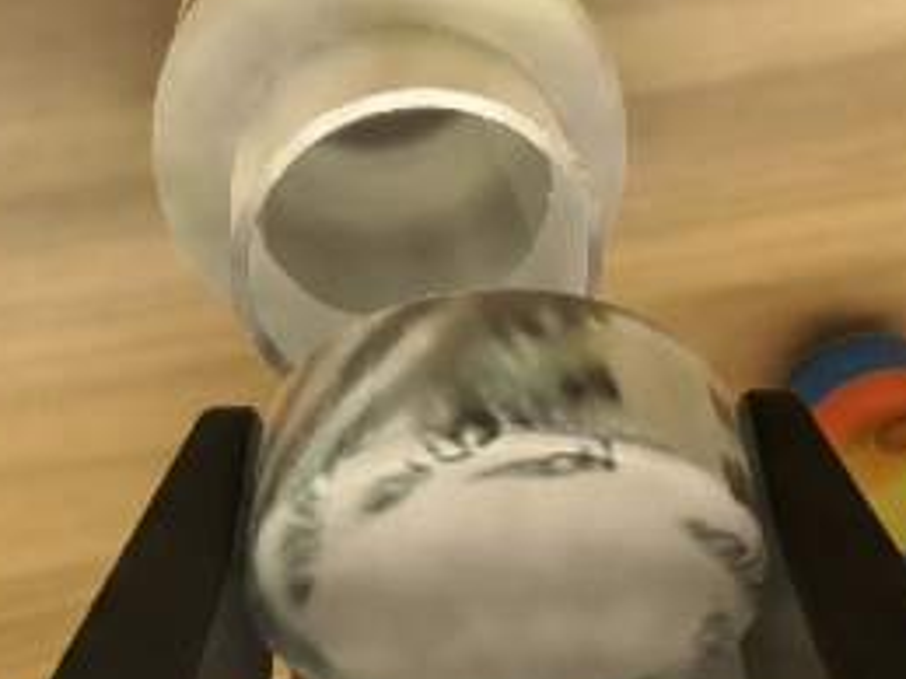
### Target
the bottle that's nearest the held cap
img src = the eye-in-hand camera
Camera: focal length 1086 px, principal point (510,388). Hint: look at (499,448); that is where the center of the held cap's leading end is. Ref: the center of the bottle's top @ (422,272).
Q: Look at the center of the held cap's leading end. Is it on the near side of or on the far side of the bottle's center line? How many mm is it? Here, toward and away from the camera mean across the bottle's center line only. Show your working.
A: Leading end at (499,448), bottle at (422,272)
Gap along the axis ≈ 7.2 mm
Pushed straight on, it lands at (486,399)
Its miss has a component of 138.3 px to the far side
Scale that way ≈ 9.75 px/mm
Offset = 138.3 / 9.75 = 14.2 mm
Final answer: 14.2 mm to the far side

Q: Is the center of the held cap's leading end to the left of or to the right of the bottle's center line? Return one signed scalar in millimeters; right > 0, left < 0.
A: 2.7

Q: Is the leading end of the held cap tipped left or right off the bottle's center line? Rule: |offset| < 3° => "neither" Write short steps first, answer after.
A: Leading end at (499,448)
10 mm back along its center line: (503,544)
If it were straight, that would be at (520,527)
The difference has a component of 20.8 px left
At about 12.86 px/mm, that's 20.8 / 12.86 = 1.6 mm
Its back end leans asin(1.6 / 10) = 9° that way, so its leading end points right
Final answer: right

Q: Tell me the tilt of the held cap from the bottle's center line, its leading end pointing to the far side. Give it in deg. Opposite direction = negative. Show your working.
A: If it were straight, the held cap would be seen about 39° from end-on
It's seen about 49° from end-on
Its back end leans 49 - 39 = 10° to the far side, so its leading end points to the near side
Final answer: -10
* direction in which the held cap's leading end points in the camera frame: [-0.04, -0.72, 0.69]
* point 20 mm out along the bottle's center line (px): (454,415)
